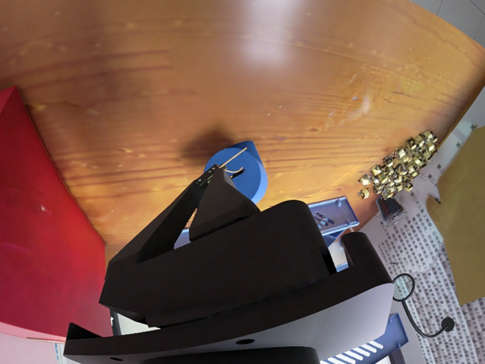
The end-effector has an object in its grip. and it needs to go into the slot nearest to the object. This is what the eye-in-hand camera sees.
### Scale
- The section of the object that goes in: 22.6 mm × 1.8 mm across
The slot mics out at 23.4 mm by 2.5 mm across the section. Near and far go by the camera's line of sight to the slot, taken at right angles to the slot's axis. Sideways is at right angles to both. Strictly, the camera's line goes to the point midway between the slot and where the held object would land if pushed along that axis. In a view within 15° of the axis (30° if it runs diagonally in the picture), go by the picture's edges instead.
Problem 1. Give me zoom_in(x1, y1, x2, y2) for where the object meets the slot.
zoom_in(190, 120, 290, 220)
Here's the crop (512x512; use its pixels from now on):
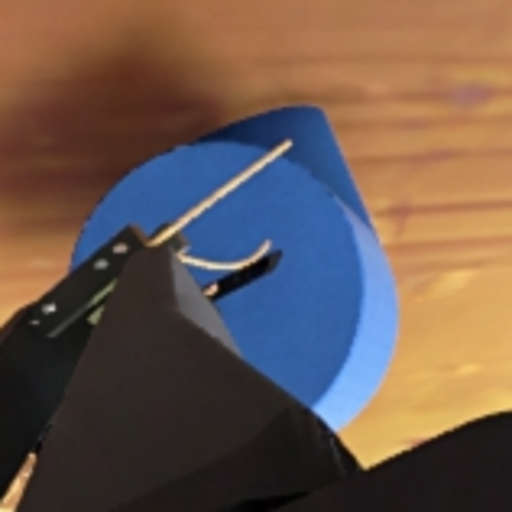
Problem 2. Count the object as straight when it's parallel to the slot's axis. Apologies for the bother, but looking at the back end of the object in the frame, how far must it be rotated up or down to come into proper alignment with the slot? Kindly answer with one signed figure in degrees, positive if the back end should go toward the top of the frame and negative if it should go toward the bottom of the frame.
+9°
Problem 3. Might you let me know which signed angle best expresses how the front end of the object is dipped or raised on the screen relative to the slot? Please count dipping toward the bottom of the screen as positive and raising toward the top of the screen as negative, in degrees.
-9°
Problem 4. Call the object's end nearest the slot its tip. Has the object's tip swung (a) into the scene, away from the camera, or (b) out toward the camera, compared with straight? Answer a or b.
a
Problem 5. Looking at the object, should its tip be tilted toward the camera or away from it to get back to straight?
toward
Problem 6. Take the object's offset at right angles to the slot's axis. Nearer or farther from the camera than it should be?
nearer
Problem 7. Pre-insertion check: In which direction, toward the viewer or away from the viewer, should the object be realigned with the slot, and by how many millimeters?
Away from the viewer, 8.0 mm
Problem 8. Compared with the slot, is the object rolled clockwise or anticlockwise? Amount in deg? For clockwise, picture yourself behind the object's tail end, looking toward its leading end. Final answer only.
Anticlockwise, 11 degrees
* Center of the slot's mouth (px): [208, 294]
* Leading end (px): [209, 291]
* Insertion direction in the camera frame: [0.26, 0.11, 0.96]
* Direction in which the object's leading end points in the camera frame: [0.17, -0.09, 0.98]
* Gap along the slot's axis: 2.26 cm
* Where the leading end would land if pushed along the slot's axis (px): [253, 309]
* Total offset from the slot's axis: 0.80 cm
